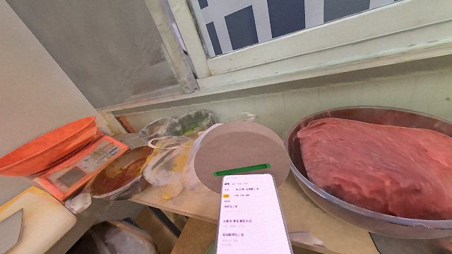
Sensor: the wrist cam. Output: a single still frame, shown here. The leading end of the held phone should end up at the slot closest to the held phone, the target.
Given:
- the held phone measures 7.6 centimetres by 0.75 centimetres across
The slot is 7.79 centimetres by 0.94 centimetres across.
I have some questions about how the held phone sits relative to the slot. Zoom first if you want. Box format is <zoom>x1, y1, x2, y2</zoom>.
<zoom>170, 114, 310, 254</zoom>
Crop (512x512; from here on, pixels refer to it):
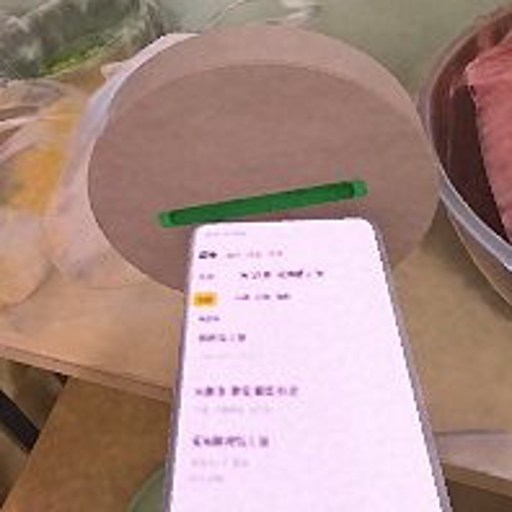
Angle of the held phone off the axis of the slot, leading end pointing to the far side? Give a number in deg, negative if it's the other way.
1.3
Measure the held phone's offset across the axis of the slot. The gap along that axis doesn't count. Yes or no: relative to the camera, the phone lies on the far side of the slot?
Yes
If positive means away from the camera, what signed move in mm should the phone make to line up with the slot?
-8.2 mm
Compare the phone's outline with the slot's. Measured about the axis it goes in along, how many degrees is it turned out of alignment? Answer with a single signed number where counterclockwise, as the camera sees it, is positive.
-9.9 degrees
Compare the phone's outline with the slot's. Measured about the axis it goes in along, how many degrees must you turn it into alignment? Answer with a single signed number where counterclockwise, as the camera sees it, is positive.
+9.9 degrees
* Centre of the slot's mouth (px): (258, 204)
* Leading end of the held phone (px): (282, 222)
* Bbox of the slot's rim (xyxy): [166, 180, 355, 226]
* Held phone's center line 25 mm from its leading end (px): (286, 274)
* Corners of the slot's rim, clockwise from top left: (166, 211), (351, 180), (355, 197), (173, 226)
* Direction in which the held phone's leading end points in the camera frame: [0.06, -0.52, 0.85]
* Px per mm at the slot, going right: 2.4
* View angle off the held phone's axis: 48.3°
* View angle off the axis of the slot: 47.8°
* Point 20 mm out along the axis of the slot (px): (259, 244)
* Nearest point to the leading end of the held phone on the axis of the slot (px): (258, 209)
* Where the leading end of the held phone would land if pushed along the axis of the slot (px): (282, 217)
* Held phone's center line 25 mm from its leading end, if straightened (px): (285, 275)
